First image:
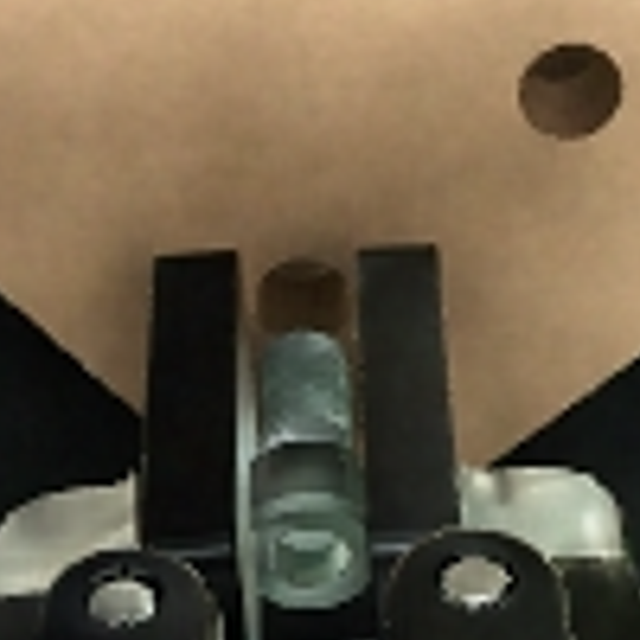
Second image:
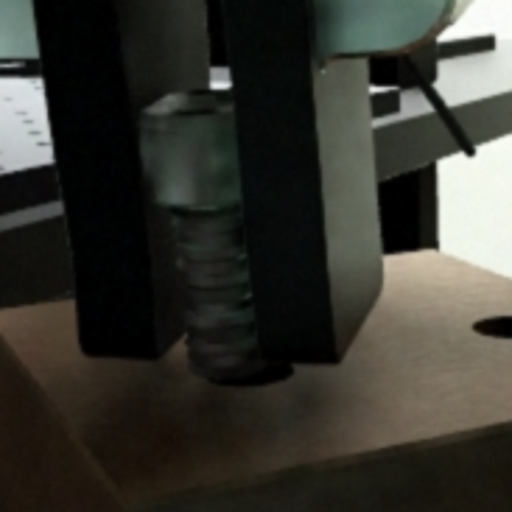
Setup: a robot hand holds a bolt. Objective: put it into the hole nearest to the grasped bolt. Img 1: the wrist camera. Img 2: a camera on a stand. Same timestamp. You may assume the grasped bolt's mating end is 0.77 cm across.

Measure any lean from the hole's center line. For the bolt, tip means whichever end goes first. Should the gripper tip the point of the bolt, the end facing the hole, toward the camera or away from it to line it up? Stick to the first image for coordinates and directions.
Away from it
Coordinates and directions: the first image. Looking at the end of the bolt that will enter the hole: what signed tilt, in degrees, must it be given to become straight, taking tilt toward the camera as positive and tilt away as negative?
-6°
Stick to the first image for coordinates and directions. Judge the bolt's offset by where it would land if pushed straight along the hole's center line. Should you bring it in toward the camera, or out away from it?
In toward the camera
